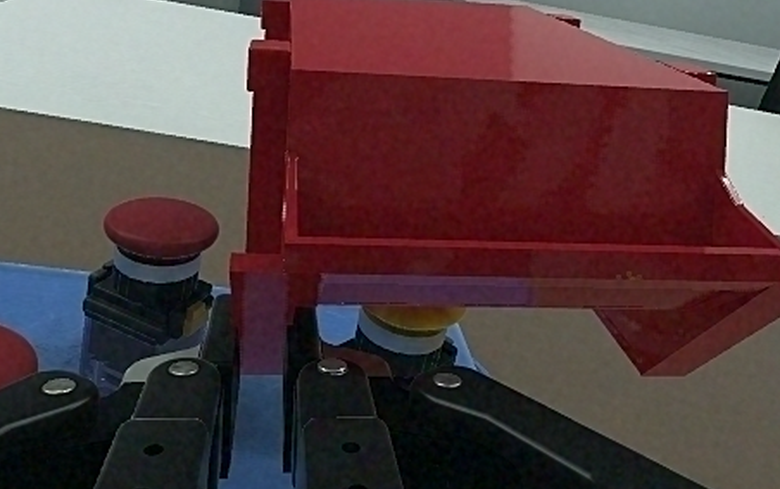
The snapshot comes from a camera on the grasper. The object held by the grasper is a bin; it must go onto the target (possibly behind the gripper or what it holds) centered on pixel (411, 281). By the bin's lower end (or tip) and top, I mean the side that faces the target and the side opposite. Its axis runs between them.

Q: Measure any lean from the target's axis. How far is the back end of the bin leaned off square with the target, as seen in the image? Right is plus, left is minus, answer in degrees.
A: -7°
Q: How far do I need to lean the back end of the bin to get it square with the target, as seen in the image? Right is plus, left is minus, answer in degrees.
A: 7°
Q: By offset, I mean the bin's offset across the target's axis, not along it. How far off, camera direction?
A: 2.2 mm too close to the camera.
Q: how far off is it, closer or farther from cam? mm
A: closer, 2.2 mm
